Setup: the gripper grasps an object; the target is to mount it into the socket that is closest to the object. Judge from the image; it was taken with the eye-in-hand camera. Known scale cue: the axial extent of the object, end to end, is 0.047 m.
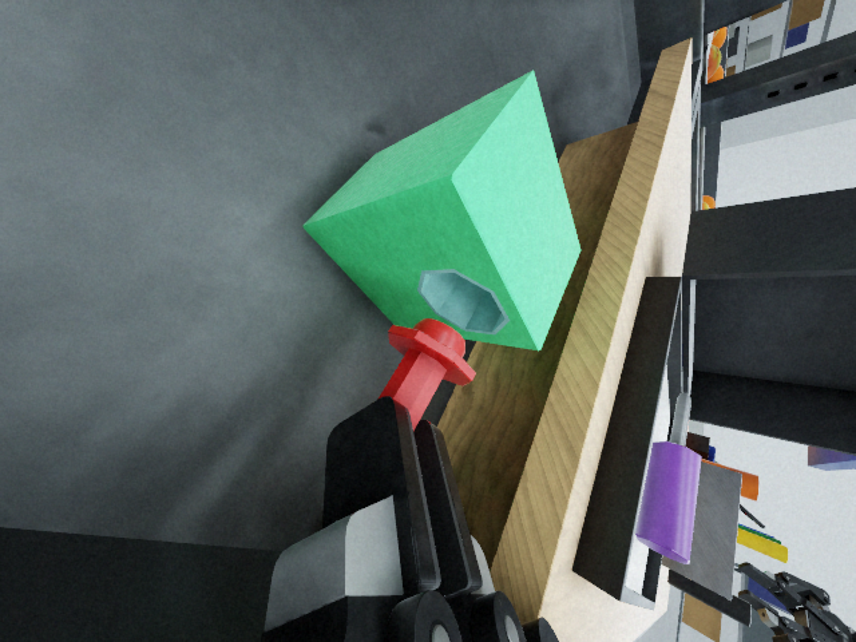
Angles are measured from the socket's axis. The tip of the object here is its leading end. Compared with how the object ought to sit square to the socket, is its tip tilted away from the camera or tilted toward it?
Toward it
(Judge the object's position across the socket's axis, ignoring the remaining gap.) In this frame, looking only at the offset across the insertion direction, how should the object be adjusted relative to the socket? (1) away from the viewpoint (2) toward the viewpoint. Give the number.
1
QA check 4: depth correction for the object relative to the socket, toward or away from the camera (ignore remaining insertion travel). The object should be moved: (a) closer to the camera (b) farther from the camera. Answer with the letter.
b
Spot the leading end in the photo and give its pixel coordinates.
(443, 332)
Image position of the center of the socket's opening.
(460, 304)
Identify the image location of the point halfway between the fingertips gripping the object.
(386, 428)
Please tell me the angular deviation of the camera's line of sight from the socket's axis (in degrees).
60
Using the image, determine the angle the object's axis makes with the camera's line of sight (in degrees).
71
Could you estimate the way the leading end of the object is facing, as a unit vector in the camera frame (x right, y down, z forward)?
[0.49, -0.80, 0.34]
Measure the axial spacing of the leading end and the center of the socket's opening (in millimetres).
13.5
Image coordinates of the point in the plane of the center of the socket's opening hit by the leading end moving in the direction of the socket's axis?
(462, 300)
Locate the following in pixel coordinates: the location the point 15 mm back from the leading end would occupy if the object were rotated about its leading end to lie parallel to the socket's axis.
(420, 372)
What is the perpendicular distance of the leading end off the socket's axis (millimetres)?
2.8
